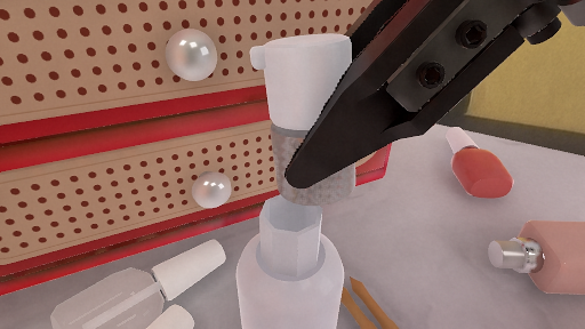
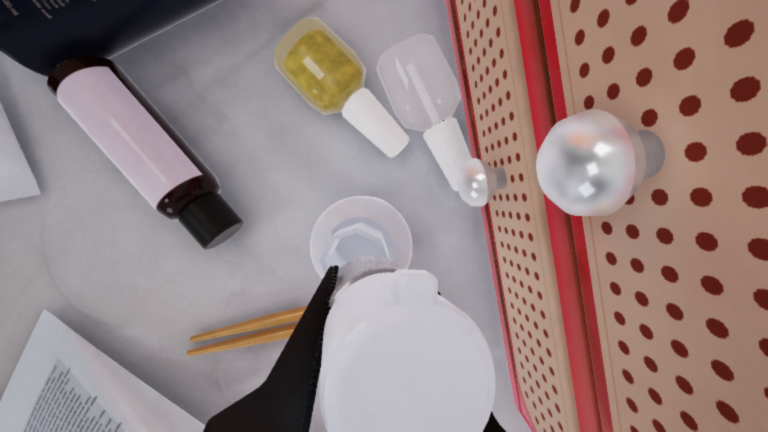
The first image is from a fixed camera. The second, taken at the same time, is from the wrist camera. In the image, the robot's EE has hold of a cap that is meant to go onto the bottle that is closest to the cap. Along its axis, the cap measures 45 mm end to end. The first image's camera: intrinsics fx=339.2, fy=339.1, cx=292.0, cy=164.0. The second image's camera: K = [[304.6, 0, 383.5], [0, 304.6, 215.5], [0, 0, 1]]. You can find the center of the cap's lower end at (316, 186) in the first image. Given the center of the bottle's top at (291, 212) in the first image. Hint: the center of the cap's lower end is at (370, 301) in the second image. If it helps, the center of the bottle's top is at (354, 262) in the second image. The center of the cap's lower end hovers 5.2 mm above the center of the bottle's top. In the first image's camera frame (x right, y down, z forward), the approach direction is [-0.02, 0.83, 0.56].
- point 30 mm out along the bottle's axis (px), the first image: (293, 127)
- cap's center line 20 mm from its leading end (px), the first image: (312, 127)
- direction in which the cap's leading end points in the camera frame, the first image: [0.10, 0.89, 0.44]
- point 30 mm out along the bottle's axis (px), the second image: (340, 296)
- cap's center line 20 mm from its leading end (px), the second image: (382, 326)
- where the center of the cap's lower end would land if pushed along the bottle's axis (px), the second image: (371, 295)
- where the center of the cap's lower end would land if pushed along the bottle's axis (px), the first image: (315, 198)
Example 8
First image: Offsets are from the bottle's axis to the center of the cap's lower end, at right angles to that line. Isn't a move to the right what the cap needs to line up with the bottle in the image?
No
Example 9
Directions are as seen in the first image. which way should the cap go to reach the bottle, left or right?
left
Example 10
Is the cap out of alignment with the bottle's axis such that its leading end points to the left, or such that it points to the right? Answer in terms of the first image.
right
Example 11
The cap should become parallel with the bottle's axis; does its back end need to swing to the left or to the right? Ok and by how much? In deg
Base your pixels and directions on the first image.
7° right
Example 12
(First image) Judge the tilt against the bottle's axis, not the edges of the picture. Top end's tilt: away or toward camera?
away
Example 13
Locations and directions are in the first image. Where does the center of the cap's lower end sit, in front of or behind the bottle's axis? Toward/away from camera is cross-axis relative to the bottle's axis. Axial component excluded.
behind
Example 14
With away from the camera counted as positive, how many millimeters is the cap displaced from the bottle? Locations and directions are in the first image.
7.3 mm
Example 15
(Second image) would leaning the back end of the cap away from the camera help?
yes
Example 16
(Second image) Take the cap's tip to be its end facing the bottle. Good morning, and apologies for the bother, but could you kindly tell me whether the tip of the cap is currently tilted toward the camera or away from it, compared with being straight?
Away
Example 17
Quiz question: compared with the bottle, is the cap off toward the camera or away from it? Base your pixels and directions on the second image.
Away from it
